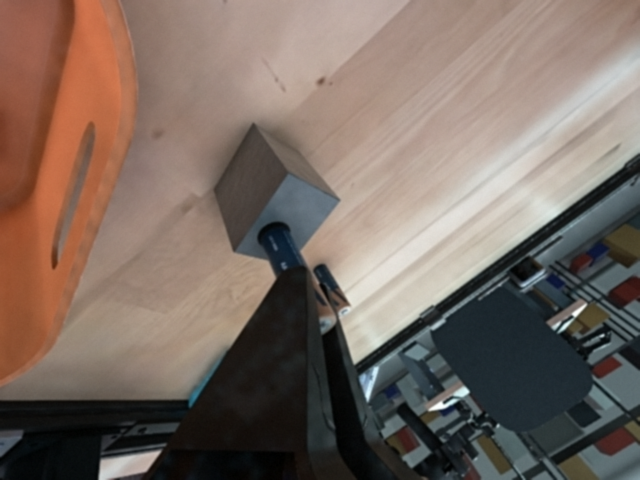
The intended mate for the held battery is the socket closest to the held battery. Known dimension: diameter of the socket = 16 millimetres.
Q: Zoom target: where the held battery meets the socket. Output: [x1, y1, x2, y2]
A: [220, 200, 320, 300]
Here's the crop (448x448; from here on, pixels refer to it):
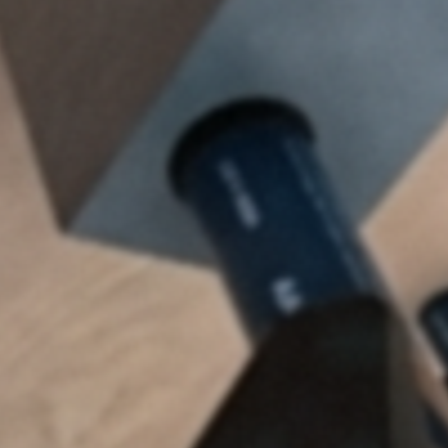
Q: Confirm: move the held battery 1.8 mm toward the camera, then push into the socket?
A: Yes. It's already straight, so go ahead.
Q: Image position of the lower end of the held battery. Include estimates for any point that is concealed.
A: (249, 173)
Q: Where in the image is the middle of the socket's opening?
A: (242, 158)
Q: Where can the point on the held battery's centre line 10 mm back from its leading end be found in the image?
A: (280, 237)
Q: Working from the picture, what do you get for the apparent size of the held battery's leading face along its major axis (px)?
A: 138 px
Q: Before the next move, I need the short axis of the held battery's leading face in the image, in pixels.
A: 96 px
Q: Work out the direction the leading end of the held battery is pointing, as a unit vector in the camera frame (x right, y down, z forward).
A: [-0.41, -0.64, 0.64]
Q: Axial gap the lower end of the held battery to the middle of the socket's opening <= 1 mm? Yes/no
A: Yes
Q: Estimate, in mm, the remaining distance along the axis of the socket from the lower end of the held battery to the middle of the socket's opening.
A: 0.6 mm
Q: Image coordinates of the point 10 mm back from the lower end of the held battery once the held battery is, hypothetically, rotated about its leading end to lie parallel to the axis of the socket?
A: (281, 237)
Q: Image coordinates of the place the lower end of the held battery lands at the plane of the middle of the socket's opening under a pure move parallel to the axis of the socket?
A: (247, 169)
